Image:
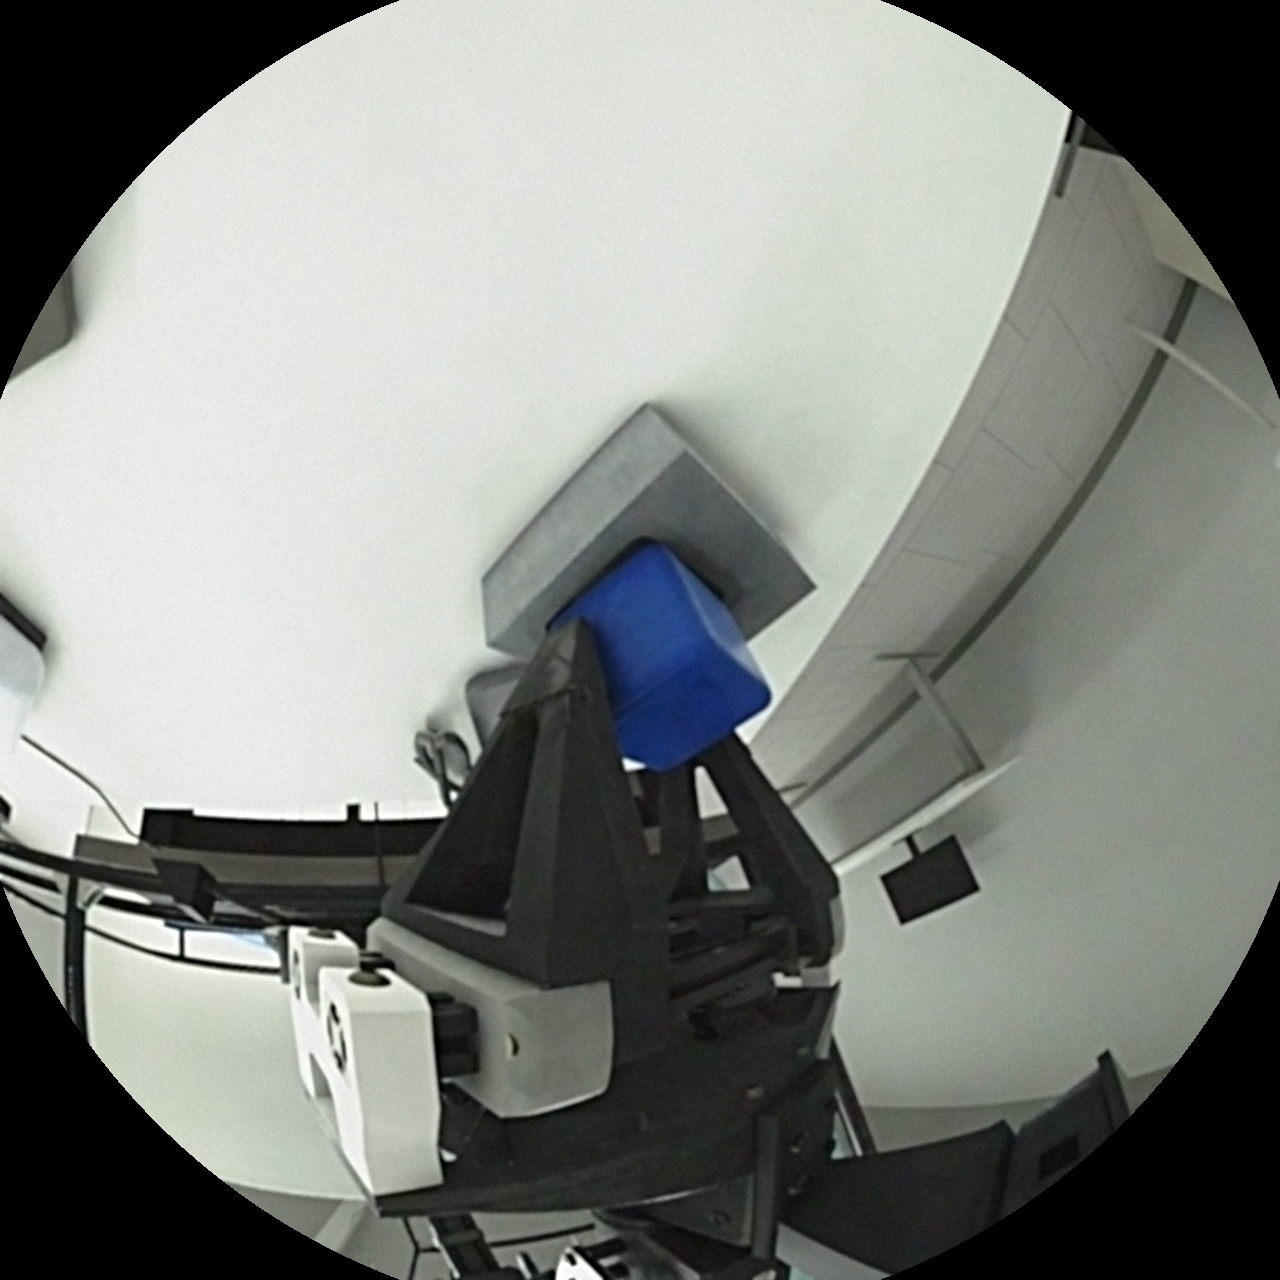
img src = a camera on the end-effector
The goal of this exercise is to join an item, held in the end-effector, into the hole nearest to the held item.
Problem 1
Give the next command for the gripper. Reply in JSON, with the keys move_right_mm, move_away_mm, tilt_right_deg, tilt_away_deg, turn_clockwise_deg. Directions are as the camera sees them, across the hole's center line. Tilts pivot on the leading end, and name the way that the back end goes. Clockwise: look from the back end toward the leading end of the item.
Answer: {"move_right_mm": 0.1, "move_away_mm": 0.3, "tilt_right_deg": 0, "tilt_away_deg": 1, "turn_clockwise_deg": -6}
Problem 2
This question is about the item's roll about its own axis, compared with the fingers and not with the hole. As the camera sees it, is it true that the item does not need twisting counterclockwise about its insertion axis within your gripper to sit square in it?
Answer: No
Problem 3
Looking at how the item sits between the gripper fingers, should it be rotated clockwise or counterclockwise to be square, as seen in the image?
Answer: Counterclockwise
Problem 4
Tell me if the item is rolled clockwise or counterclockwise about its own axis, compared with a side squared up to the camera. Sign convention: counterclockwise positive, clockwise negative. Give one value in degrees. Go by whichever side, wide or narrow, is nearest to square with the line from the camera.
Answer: 23
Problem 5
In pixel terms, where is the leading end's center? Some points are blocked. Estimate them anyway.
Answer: (638, 613)
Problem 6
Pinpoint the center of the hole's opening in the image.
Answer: (638, 612)
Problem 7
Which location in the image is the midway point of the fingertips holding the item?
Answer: (635, 661)
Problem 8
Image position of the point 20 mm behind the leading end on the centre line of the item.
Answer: (659, 665)
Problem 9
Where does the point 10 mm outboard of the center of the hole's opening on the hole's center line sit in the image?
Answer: (648, 637)
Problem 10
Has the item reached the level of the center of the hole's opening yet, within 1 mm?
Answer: Yes
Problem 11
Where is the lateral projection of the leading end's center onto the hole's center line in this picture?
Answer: (639, 613)
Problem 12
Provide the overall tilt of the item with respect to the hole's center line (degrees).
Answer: 1
